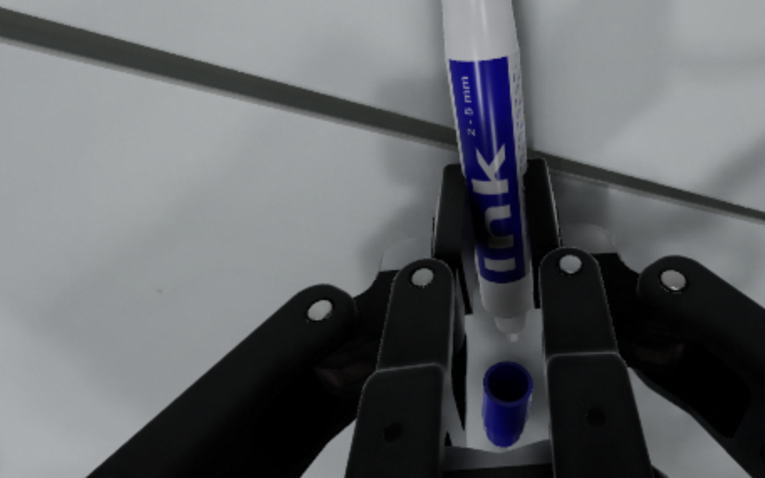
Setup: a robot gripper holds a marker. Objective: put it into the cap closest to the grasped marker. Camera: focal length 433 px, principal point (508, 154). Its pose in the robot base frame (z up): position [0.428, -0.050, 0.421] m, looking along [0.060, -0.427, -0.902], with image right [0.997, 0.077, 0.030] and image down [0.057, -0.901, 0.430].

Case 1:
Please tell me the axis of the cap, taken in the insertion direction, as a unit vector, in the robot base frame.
[0.00, -1.00, 0.00]
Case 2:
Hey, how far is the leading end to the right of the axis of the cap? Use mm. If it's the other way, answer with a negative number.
-0.1
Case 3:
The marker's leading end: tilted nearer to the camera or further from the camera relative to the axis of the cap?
Further
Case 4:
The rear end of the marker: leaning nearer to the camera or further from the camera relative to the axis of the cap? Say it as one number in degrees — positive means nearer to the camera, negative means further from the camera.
3
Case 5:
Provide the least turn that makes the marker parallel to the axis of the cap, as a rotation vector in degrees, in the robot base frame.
[-1, 0, -9]
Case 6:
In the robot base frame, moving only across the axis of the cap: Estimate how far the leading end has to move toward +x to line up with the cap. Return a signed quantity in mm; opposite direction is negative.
0.1
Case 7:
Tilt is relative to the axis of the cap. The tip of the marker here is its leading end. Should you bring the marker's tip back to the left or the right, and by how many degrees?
The left, 9°
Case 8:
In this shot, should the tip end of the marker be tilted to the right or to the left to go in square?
It should be tilted to the left.
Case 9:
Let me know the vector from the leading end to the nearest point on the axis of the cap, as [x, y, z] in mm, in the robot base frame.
[0.1, 0.0, -0.3]
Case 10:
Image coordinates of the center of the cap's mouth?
(508, 382)
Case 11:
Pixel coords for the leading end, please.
(513, 336)
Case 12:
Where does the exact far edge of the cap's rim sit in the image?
(510, 365)
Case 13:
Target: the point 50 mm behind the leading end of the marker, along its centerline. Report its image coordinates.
(500, 216)
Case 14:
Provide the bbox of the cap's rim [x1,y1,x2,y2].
[488, 365, 528, 401]
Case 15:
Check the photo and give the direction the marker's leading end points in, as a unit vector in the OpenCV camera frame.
[0.08, 0.89, 0.45]
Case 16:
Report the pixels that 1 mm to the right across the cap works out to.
2.7
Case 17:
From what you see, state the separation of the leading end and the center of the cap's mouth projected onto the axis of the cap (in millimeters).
23.7 mm
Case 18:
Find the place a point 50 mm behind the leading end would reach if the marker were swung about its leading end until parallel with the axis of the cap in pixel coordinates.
(527, 213)
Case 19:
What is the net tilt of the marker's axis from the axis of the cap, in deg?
9 deg
